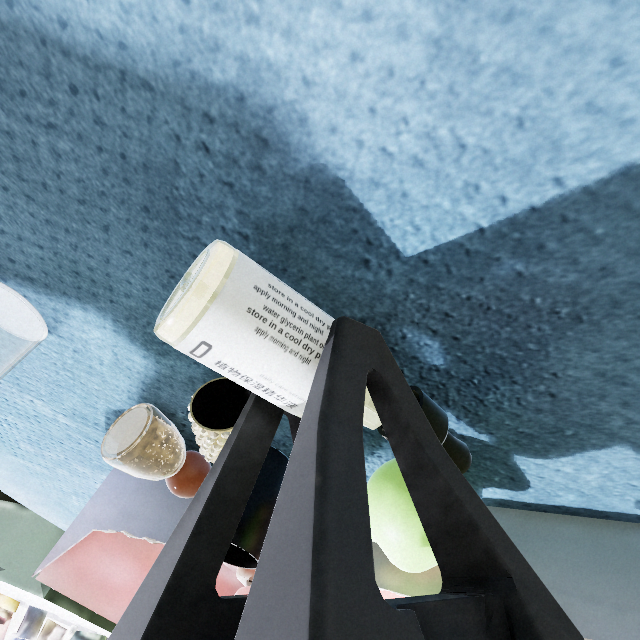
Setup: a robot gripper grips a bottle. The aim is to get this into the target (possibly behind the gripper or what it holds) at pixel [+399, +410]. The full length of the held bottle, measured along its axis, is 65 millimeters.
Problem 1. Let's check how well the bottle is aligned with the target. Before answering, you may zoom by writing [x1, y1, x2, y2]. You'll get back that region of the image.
[240, 270, 480, 510]
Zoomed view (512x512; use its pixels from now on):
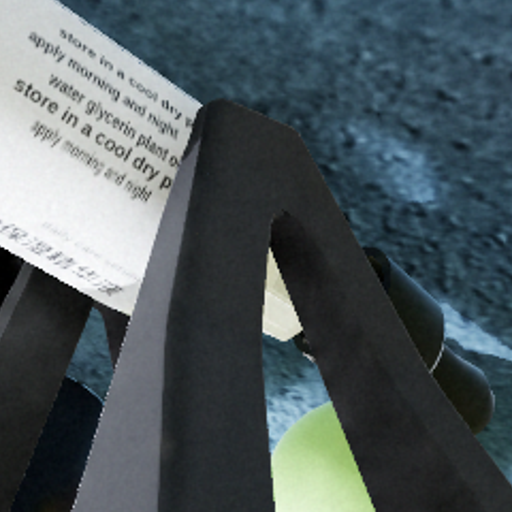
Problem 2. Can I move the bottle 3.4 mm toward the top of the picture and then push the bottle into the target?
Not yet. Swing the bottle's rear end 6° toward the top of the picture and 6° to the far side, pivoting on its leading end. Then make that move, and slide it straight in.
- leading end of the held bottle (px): (294, 293)
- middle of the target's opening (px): (339, 299)
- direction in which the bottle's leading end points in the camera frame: [0.75, 0.53, 0.39]
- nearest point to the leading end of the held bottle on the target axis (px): (309, 273)
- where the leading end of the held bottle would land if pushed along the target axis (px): (324, 319)
